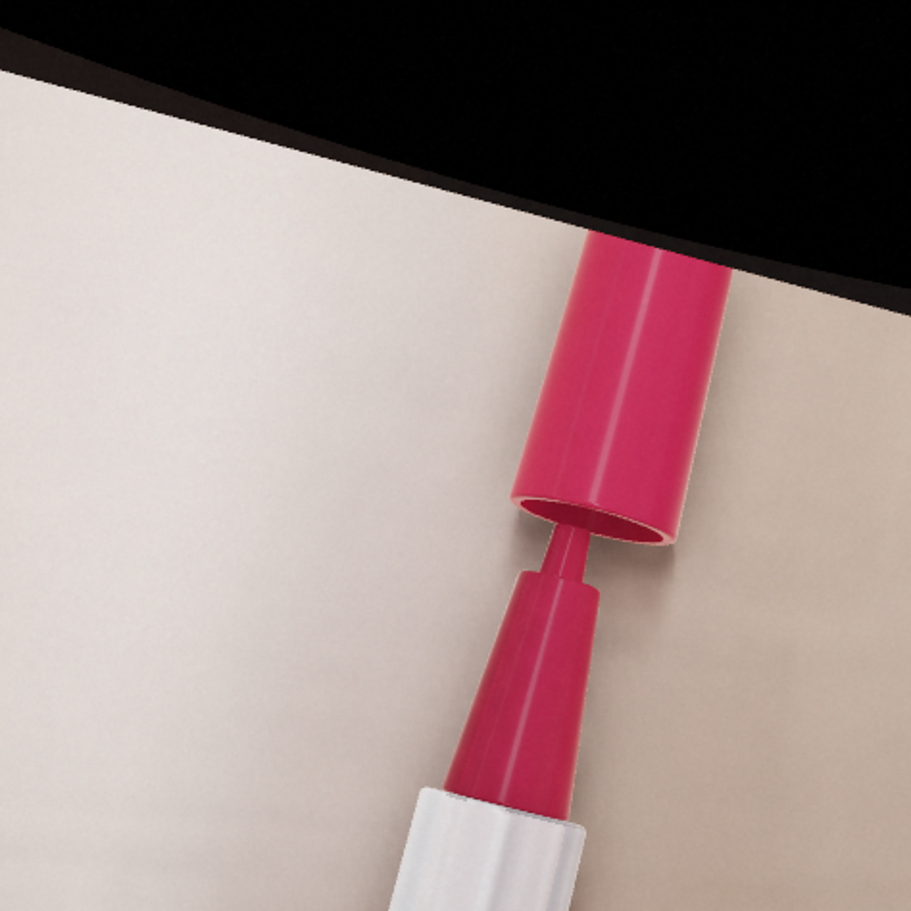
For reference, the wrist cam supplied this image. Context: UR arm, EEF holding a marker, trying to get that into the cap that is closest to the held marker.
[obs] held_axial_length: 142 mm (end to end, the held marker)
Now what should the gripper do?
It's lined up and straight, so slide it straight in.
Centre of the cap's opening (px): (591, 521)
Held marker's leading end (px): (573, 528)
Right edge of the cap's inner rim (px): (663, 540)
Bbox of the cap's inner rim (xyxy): [519, 499, 663, 542]
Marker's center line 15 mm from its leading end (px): (533, 687)
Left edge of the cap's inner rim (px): (519, 502)
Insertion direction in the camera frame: [0.24, -0.91, 0.34]
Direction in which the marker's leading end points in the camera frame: [0.23, -0.91, 0.34]
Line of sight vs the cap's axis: 81 degrees
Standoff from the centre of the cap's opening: 1 mm
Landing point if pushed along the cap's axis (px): (576, 514)
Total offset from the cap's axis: 3 mm
